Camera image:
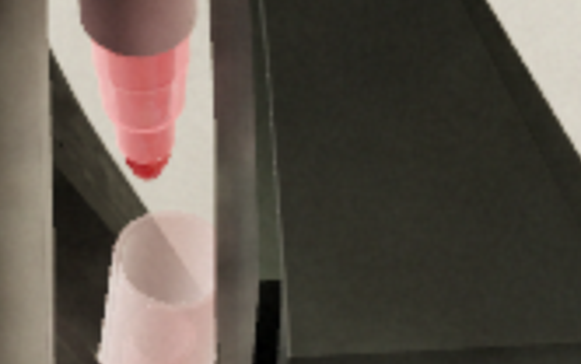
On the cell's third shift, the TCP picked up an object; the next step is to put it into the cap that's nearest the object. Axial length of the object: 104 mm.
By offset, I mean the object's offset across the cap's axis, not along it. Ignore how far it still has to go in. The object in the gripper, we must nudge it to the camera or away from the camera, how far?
To the camera, 6.5 mm.
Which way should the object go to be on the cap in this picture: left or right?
right
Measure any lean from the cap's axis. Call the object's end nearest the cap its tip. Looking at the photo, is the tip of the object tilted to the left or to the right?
To the right.
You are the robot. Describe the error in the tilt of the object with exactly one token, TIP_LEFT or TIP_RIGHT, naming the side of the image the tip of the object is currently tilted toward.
TIP_RIGHT
